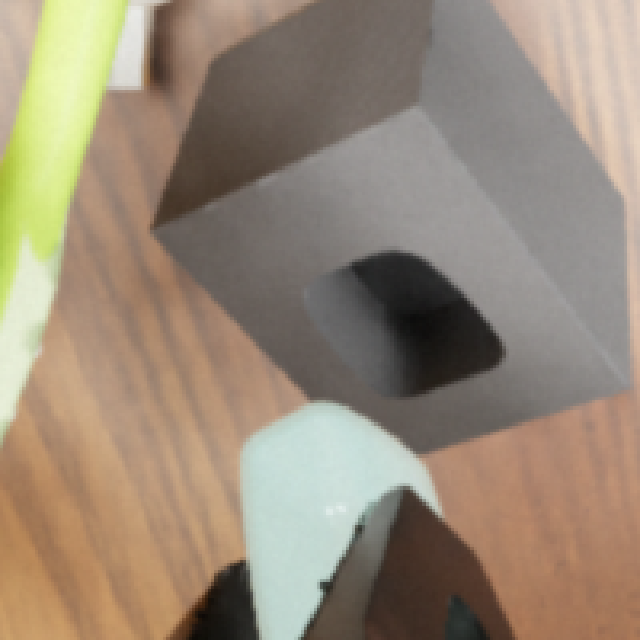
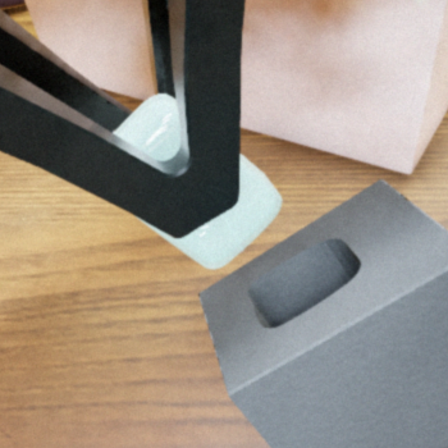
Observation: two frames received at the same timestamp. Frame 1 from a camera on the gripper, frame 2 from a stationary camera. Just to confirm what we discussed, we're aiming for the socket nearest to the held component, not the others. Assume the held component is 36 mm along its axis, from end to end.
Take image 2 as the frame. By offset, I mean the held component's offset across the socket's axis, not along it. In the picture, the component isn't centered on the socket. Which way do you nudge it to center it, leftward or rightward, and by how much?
Rightward, 3.5 mm
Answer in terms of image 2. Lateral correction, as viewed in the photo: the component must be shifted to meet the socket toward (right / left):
Right
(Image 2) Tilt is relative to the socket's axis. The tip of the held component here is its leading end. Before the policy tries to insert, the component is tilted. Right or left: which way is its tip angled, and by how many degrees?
Right, 12 degrees
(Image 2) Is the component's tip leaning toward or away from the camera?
It's leaning away from the camera.
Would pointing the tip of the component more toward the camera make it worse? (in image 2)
No
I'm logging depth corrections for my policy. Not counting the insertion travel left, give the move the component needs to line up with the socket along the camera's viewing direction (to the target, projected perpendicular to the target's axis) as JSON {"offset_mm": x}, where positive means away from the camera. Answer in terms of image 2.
{"offset_mm": -11.8}
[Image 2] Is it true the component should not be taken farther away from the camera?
Yes
